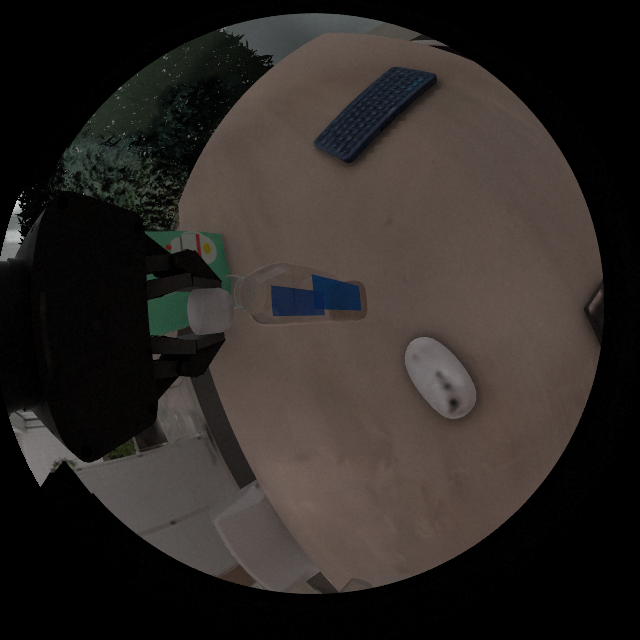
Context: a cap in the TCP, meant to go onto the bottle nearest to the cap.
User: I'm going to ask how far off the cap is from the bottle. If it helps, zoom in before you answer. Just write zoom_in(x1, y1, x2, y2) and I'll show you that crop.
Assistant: zoom_in(160, 230, 280, 350)
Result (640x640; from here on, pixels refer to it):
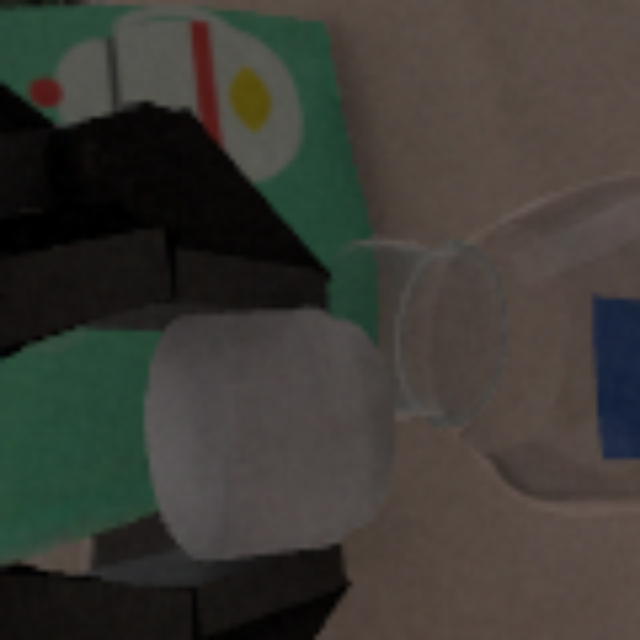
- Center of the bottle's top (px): [360, 328]
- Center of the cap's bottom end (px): [343, 424]
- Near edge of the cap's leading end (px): [397, 430]
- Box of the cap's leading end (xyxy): [297, 318, 397, 529]
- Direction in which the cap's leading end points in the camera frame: [0.60, -0.10, 0.79]

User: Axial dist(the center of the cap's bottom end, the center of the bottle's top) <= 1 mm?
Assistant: No
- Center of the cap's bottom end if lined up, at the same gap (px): [318, 325]
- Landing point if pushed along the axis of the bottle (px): [387, 424]

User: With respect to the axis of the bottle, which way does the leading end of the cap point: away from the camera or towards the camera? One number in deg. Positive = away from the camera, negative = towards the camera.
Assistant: -2

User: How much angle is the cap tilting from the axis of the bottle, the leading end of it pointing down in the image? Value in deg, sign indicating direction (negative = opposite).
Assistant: -5

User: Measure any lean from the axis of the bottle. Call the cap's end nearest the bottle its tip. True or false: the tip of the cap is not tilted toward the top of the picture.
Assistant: False

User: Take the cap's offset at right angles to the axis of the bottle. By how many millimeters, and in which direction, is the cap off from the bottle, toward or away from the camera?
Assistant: 9 mm toward the camera
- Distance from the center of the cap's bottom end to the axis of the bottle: 1.6 cm
